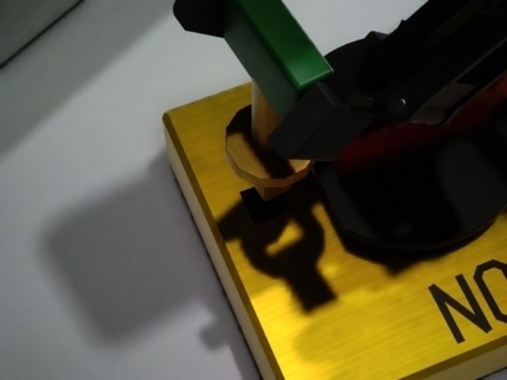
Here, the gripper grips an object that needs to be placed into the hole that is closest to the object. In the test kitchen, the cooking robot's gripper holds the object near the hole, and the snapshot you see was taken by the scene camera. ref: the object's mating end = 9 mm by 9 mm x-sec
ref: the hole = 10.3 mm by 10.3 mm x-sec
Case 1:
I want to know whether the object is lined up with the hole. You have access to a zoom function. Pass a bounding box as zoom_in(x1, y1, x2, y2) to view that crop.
zoom_in(200, 120, 340, 260)
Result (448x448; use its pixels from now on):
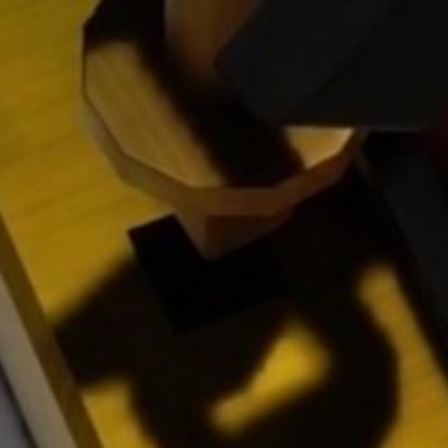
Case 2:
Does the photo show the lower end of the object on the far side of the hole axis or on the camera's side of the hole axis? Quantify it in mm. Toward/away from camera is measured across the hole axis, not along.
Camera's side, 3.0 mm
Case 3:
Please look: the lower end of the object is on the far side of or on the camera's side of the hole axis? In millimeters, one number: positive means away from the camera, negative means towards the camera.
-3.0
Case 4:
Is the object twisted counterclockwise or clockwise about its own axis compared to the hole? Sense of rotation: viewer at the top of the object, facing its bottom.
Counterclockwise
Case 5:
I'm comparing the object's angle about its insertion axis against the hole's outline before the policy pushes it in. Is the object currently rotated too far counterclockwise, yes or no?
Yes.
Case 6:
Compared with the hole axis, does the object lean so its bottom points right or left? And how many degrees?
Left, 1°
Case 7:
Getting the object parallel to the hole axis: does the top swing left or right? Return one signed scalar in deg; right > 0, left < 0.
-1
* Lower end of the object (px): [223, 214]
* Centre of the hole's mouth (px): [209, 261]
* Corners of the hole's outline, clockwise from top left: [134, 233], [239, 194], [285, 289], [177, 329]
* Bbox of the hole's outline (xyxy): [134, 194, 285, 329]
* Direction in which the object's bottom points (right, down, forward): [-0.01, 0.47, 0.88]
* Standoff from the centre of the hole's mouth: 14.9 mm
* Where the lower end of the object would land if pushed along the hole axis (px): [222, 290]
